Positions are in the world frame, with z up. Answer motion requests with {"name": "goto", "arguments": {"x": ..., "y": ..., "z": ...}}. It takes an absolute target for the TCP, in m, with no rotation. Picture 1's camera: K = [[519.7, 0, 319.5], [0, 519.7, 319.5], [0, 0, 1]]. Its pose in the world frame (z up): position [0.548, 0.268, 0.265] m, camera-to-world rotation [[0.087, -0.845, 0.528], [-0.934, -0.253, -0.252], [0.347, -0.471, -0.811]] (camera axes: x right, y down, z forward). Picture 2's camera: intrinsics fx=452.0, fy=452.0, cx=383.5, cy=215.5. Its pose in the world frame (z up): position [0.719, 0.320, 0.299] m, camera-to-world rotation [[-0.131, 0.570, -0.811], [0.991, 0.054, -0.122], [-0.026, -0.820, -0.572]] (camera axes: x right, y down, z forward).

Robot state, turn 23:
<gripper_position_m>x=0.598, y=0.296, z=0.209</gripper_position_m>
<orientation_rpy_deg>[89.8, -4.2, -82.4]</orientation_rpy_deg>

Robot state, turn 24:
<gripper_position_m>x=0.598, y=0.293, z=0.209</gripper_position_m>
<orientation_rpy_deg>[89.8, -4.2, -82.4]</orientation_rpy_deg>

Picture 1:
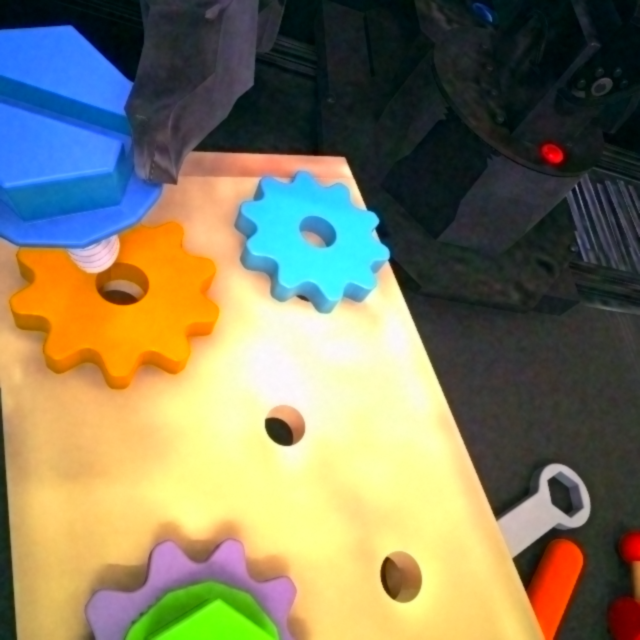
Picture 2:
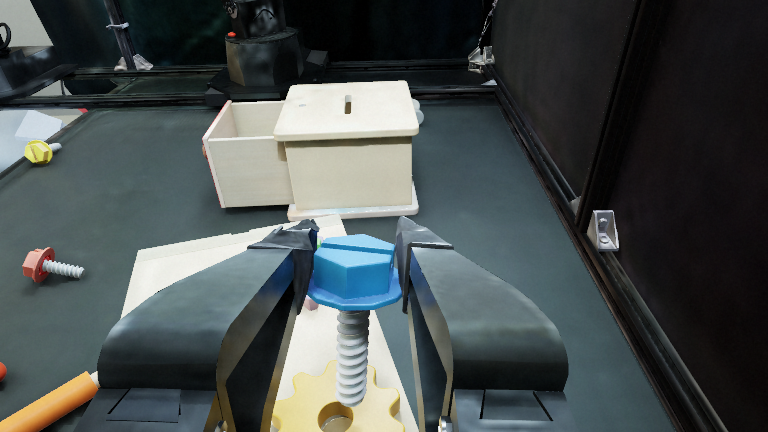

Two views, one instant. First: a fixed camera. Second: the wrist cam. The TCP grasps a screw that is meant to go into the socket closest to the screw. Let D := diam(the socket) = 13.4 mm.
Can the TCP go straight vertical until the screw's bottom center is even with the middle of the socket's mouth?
{"name": "goto", "arguments": {"x": 0.598, "y": 0.293, "z": 0.196}}
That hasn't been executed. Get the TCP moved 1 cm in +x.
{"name": "goto", "arguments": {"x": 0.608, "y": 0.293, "z": 0.209}}
